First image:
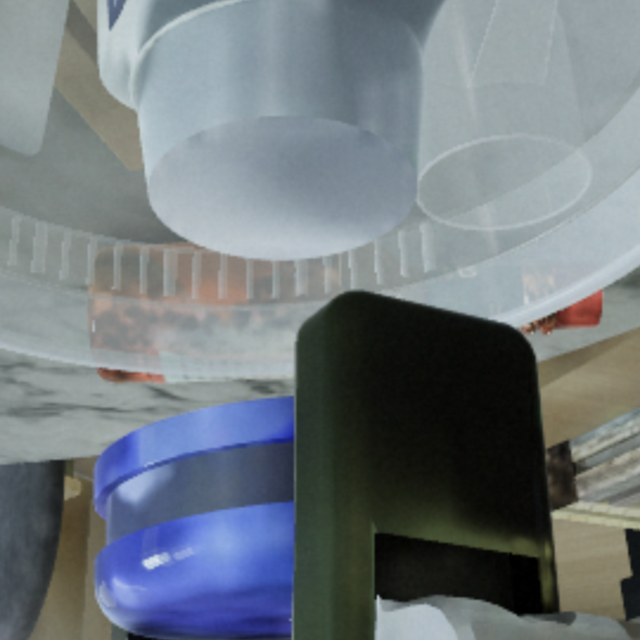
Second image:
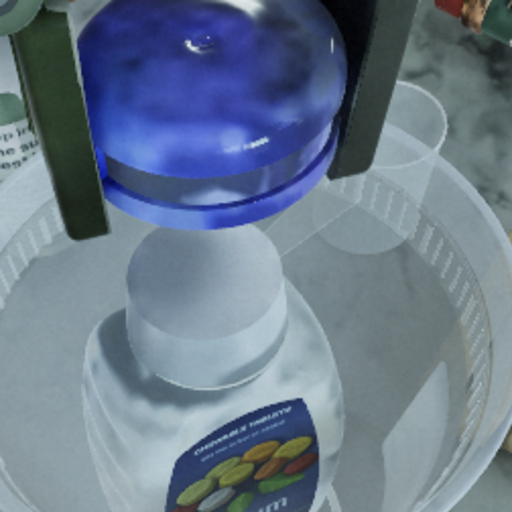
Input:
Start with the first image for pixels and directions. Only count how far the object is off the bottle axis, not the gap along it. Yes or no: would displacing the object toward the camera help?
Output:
Yes

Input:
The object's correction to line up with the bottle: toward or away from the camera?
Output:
Toward

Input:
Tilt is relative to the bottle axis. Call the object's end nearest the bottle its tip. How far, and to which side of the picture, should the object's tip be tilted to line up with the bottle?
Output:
3° to the right

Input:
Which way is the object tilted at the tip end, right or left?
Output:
Left

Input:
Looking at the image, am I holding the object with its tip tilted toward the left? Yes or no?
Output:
Yes

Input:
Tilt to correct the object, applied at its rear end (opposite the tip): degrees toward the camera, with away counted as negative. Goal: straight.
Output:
3°

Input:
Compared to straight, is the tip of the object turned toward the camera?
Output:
Yes

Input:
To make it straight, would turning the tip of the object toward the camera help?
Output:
No
